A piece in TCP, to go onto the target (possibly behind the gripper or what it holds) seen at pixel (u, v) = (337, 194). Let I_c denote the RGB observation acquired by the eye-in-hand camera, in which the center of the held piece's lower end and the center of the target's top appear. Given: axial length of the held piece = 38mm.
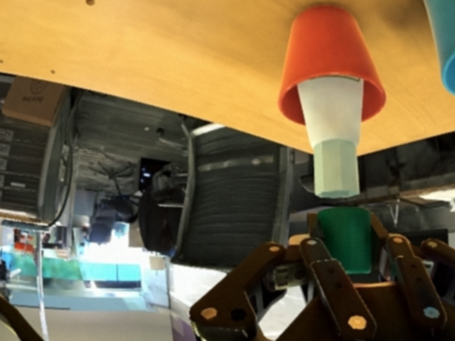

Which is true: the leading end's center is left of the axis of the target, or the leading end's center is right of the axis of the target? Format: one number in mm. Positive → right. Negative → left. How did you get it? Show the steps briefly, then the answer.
Leading end at [343, 212], target at [337, 194]
Gap along the axis ≈ 12.1 mm
Pushed straight on, it lands at [342, 193]
Its miss has a component of 5.4 px right
Scale that way ≈ 1.55 px/mm
Offset = 5.4 / 1.55 = 3.5 mm
Answer: 3.5

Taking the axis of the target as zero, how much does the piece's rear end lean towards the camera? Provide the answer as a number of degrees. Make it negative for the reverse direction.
7
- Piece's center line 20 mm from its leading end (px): [344, 244]
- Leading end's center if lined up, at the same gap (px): [338, 213]
